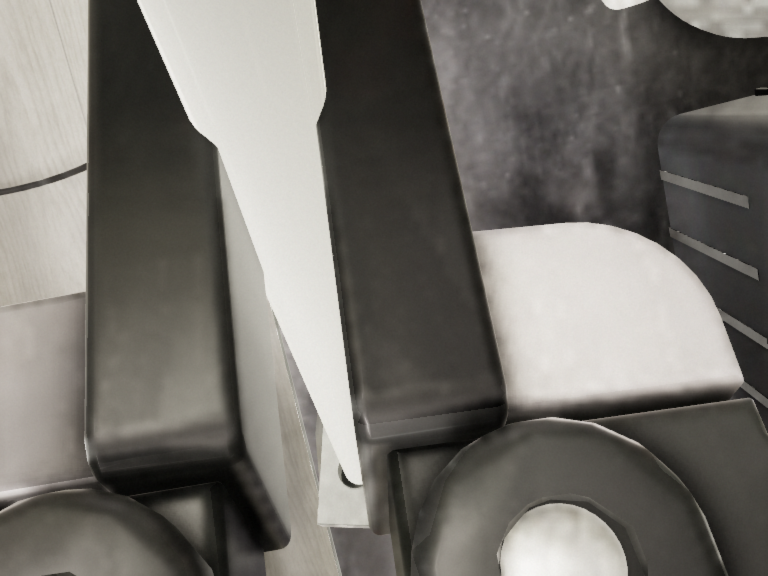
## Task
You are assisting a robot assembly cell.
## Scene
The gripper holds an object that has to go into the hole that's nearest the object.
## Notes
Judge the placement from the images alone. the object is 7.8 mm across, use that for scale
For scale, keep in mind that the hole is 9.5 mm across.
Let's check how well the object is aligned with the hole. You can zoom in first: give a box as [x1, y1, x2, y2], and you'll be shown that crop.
[330, 420, 430, 520]
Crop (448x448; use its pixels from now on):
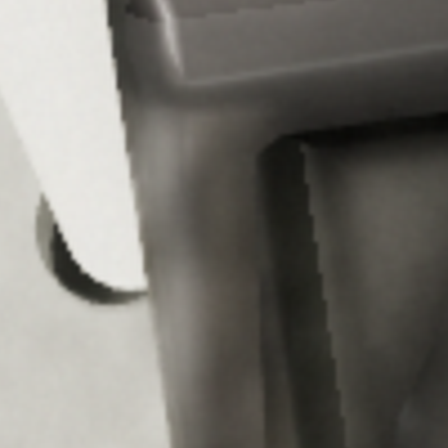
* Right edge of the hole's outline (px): [189, 226]
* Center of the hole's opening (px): [112, 226]

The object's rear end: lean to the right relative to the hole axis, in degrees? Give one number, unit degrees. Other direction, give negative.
+1
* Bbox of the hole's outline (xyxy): [35, 148, 189, 305]
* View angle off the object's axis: 7 deg

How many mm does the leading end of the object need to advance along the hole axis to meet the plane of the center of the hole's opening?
Can't tell exactly when looking along the axis: about 0 to 22 mm. A side view would settle it.

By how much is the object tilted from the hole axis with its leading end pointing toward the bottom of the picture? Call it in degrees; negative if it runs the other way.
+1
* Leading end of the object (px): [131, 220]
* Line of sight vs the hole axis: 6 deg

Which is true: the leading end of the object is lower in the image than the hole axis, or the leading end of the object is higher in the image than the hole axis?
Lower

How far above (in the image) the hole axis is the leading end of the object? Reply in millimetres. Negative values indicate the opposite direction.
-1.2
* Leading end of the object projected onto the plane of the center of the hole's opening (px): [143, 245]
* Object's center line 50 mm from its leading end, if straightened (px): [76, 111]
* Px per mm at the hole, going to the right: 16.2
